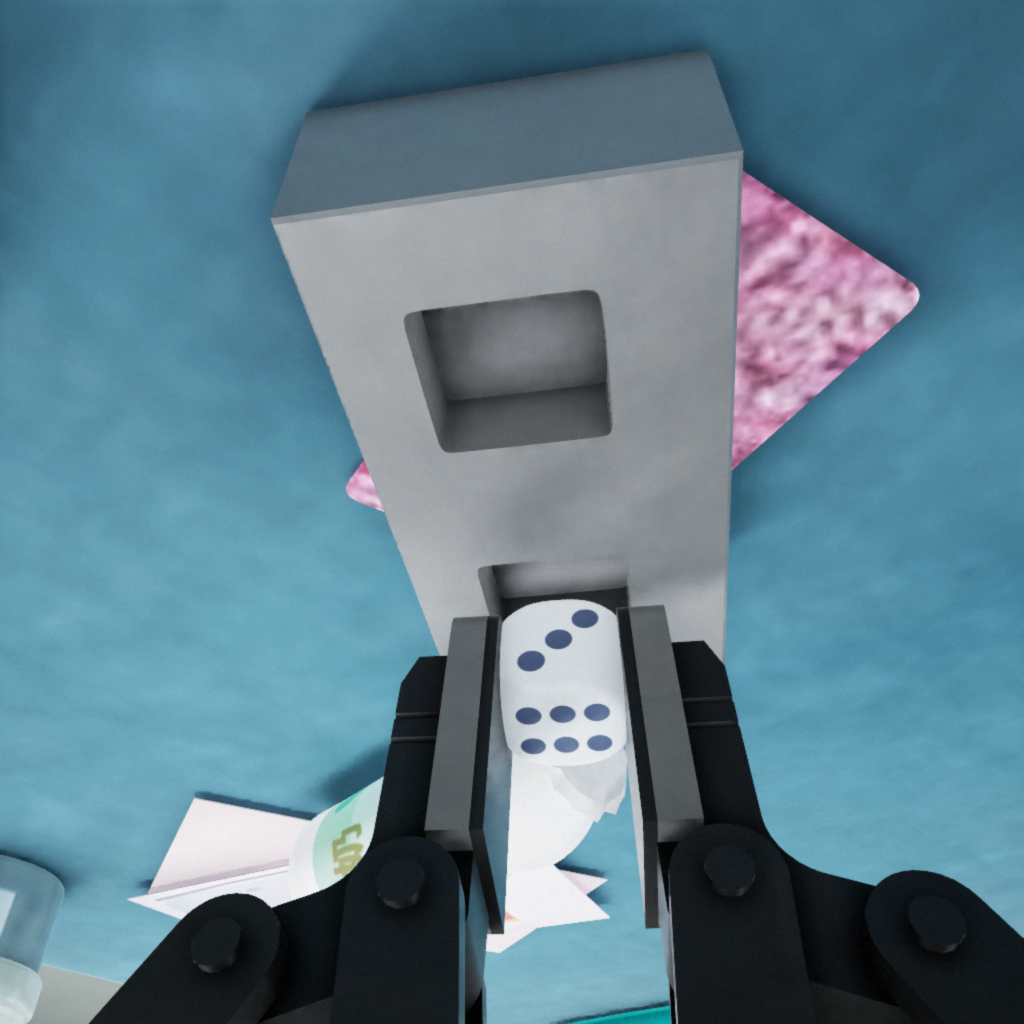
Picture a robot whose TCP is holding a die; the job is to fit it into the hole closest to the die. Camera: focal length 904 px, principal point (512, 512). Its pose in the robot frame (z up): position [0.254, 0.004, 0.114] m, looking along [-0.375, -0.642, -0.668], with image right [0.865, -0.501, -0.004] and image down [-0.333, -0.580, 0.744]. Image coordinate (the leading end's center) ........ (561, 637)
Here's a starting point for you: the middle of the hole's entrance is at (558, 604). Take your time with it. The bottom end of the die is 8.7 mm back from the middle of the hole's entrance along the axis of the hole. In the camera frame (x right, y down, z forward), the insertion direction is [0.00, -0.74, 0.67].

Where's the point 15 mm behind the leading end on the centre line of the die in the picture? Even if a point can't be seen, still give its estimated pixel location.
(565, 713)
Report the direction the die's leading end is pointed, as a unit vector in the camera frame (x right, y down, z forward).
[0.00, -0.60, 0.80]
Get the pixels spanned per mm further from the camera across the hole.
3.6
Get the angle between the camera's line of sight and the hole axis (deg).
54°
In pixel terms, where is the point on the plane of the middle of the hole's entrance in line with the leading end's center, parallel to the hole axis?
(559, 592)
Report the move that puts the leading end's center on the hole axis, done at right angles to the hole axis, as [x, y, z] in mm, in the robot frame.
[-1.5, -2.6, 0.0]
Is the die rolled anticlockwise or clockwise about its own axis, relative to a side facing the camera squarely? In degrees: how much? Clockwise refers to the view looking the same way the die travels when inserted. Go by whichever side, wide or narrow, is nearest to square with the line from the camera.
Anticlockwise, 2°
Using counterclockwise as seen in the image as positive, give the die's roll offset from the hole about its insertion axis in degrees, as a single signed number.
-2
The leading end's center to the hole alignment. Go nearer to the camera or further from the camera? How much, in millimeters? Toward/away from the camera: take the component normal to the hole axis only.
Further, 3.0 mm
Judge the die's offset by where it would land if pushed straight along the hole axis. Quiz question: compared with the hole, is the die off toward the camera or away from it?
Toward it
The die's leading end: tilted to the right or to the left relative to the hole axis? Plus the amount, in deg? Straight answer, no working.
Left, 1°
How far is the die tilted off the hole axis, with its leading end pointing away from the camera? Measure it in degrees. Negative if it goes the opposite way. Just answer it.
11
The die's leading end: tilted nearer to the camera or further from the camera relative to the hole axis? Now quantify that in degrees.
Further, 11°
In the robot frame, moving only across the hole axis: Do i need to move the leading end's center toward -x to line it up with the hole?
Yes
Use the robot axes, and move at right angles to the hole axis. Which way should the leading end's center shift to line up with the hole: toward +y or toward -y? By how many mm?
-y, 2.6 mm
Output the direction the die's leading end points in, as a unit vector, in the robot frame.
[-0.10, -0.16, -0.98]
